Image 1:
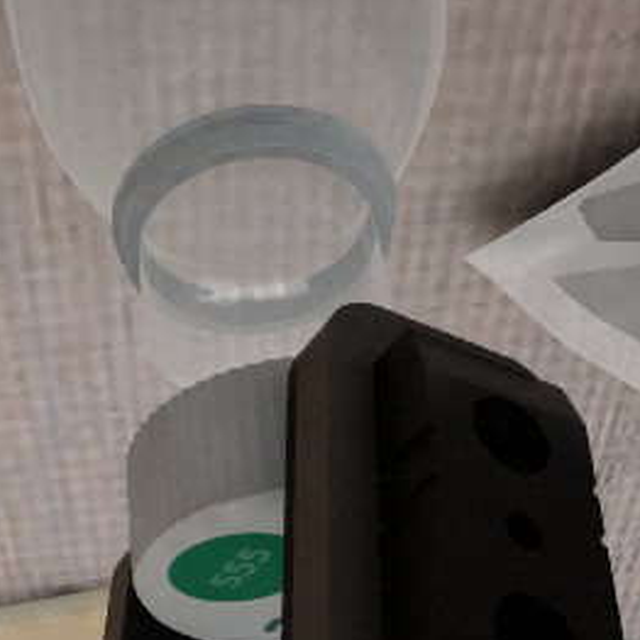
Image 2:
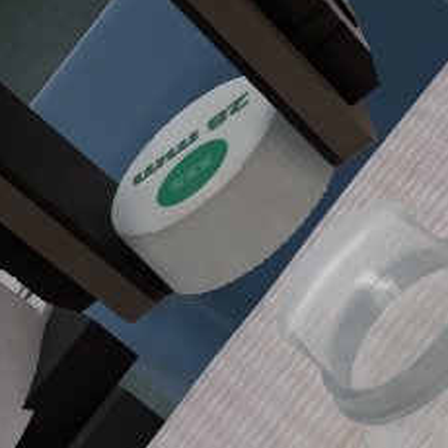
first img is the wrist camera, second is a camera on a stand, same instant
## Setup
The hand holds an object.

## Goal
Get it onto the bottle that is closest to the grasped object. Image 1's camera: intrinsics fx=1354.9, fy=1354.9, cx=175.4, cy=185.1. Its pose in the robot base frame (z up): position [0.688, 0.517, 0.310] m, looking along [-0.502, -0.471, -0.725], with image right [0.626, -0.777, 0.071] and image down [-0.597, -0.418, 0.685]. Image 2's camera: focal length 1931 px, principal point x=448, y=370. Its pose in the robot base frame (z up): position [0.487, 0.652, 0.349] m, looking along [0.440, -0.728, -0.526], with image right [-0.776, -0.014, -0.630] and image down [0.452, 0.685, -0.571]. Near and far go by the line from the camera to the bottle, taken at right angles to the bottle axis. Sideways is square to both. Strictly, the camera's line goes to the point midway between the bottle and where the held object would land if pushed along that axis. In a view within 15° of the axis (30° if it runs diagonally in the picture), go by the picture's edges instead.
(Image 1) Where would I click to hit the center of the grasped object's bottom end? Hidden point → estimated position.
x=292, y=449
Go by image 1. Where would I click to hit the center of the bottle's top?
x=268, y=326
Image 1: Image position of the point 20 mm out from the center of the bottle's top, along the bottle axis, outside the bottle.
x=294, y=491
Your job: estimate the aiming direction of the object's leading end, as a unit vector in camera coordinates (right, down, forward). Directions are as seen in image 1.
[-0.08, -0.74, 0.67]
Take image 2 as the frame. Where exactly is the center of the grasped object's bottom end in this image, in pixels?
x=251, y=212
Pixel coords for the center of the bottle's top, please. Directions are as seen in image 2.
x=342, y=271
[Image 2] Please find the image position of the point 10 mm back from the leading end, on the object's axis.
x=205, y=163
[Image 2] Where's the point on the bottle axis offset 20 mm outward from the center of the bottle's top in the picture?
x=248, y=186
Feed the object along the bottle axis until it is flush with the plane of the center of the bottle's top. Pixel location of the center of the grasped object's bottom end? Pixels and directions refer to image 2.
x=332, y=284
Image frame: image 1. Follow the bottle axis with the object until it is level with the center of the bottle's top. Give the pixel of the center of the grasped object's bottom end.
x=269, y=310
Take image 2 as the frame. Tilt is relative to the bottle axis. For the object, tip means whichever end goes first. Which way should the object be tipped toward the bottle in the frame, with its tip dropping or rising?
rising
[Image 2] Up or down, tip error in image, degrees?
Down 4°
